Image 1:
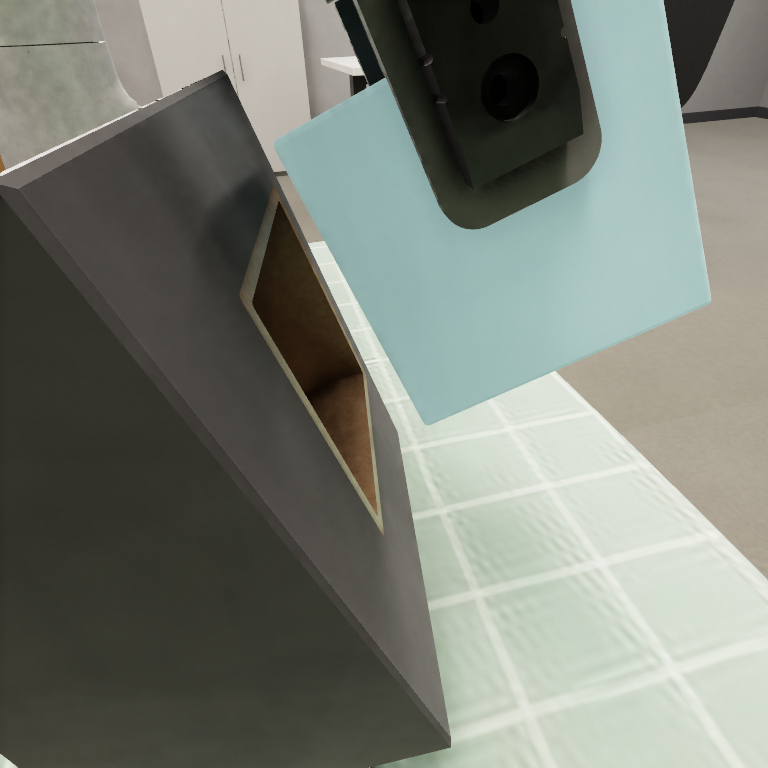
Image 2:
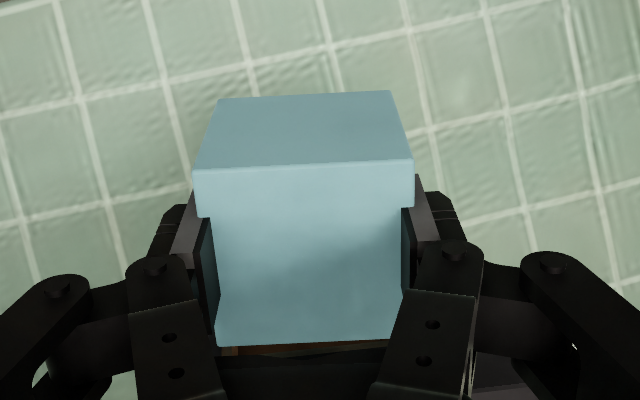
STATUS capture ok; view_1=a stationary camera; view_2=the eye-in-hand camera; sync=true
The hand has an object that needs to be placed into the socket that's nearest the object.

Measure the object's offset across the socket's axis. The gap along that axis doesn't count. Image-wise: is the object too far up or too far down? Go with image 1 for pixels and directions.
Too far up
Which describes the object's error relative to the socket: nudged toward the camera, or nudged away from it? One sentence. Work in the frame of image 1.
It's nudged toward the camera.
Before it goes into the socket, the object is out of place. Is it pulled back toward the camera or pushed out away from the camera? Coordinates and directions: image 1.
Pulled back
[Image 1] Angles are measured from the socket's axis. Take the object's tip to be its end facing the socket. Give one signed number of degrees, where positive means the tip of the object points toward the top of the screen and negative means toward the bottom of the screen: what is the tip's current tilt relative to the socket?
-5
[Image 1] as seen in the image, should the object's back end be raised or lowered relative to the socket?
it should be lowered.
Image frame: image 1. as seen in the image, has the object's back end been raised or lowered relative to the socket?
it's been raised.
